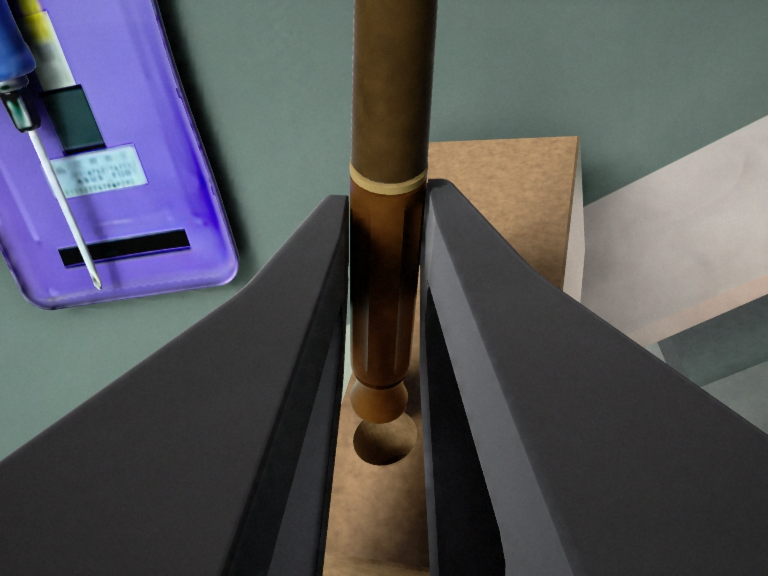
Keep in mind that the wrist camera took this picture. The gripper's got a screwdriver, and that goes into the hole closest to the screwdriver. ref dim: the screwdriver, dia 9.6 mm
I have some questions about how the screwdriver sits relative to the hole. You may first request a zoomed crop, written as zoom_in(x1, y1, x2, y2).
zoom_in(210, 200, 520, 510)
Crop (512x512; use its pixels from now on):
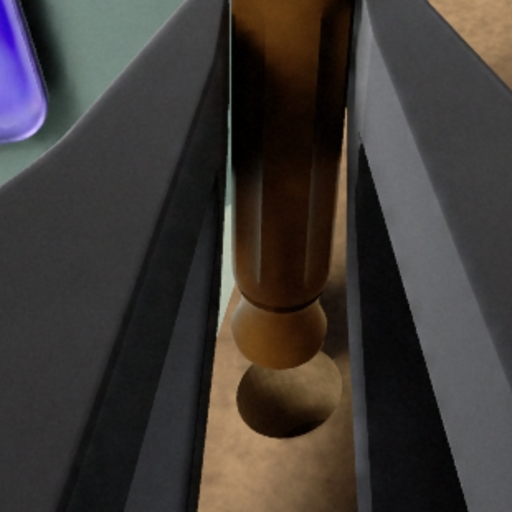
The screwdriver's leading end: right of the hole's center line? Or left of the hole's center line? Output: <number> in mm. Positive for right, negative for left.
+1.2
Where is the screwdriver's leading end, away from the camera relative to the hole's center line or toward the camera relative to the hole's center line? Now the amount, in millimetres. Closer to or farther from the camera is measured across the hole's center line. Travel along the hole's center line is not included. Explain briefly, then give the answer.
Leading end at (278, 333), hole at (288, 390)
Gap along the axis ≈ 5.7 mm
Pushed straight in, it lands at (291, 365)
Its miss has a component of 23.1 px away from the camera
Scale that way ≈ 7.94 px/mm
Offset = 23.1 / 7.94 = 2.9 mm
Answer: Away, 2.9 mm
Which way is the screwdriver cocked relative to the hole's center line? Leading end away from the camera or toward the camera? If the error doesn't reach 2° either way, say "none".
Away
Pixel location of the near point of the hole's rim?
(305, 434)
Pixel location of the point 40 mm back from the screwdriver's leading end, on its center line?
(291, 27)
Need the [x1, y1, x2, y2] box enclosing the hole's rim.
[236, 345, 341, 438]
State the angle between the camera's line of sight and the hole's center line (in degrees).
36°
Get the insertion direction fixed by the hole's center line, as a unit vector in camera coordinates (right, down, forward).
[0.22, 0.69, 0.69]
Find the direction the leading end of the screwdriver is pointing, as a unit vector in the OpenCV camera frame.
[-0.03, 0.70, 0.71]
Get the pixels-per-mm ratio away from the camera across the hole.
8.1
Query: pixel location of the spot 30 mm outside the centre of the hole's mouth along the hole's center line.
(212, 197)
